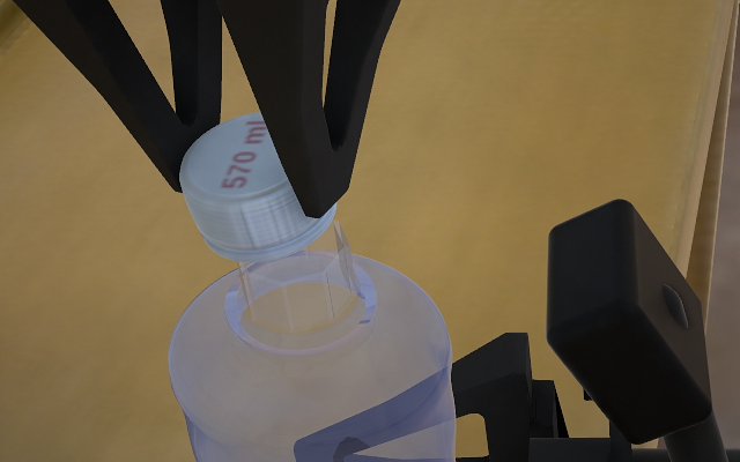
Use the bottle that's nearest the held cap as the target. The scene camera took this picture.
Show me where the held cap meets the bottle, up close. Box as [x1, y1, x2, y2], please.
[190, 110, 420, 340]
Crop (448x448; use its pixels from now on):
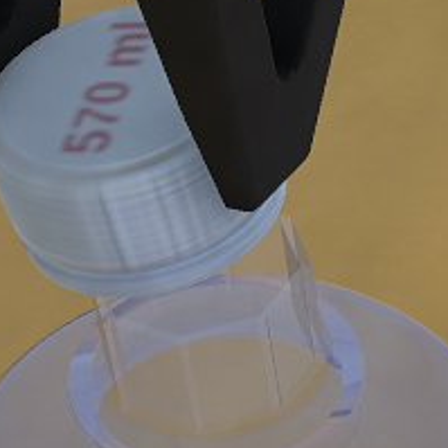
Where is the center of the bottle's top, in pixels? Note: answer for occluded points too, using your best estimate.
[198, 267]
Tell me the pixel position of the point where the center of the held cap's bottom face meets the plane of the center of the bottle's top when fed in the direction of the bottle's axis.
[167, 270]
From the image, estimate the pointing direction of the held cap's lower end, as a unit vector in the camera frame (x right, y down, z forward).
[0.19, 0.73, 0.66]
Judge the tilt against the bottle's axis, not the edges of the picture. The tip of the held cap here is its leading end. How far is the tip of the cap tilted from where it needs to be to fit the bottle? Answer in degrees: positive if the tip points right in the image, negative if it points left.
+6°
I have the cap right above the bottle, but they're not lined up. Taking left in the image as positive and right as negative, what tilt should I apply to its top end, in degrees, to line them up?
-6°
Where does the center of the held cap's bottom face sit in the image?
[155, 206]
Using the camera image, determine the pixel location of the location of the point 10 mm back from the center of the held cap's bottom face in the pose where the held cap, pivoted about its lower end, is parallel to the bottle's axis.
[142, 138]
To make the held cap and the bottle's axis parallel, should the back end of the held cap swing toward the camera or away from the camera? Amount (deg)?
2° away
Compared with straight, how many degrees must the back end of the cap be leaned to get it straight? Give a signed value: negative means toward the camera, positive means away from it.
+2°
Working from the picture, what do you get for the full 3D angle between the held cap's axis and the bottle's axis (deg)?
6
